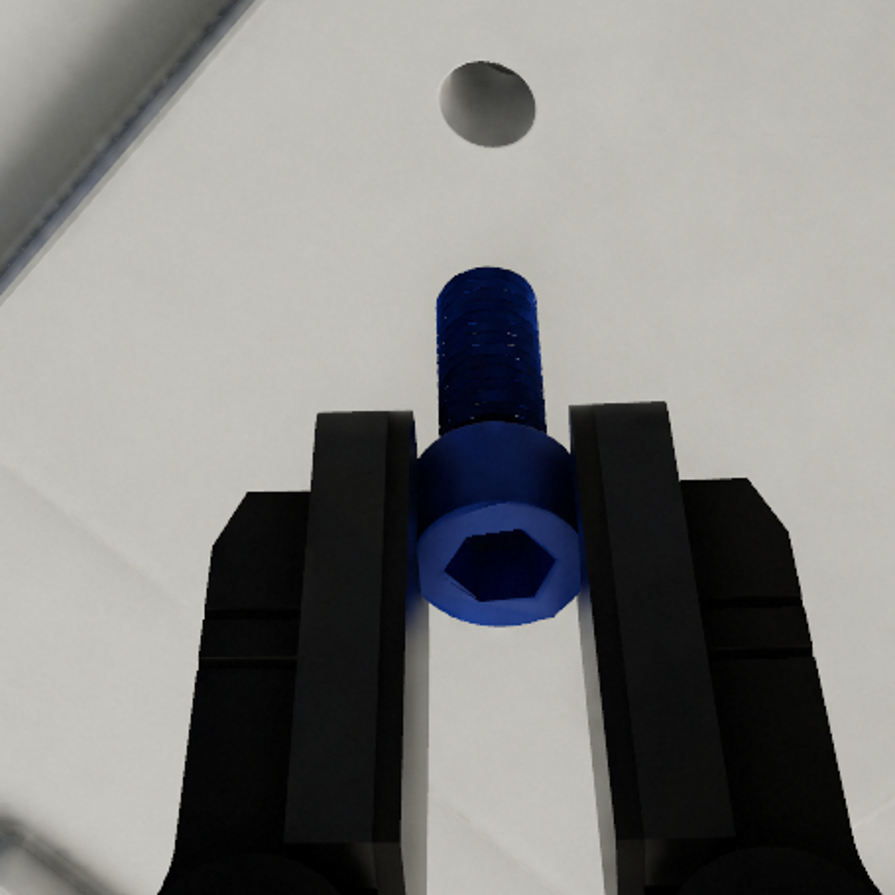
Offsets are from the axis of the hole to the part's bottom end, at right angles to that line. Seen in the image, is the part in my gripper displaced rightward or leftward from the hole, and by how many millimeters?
Rightward, 5.7 mm
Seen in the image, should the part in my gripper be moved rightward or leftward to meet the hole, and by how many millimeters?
Leftward, 5.7 mm
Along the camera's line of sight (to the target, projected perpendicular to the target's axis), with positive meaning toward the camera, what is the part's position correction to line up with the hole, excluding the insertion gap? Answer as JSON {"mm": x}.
{"mm": -1.6}
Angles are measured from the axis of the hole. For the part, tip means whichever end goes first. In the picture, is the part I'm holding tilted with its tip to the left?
Yes
